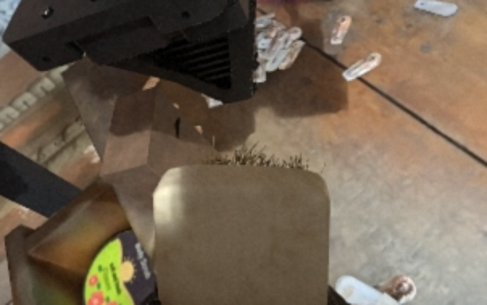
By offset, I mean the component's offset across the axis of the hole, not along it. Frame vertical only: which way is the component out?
Toward the top
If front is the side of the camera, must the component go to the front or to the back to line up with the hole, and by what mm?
To the back, 4.9 mm.
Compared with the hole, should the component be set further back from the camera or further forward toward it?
Further back
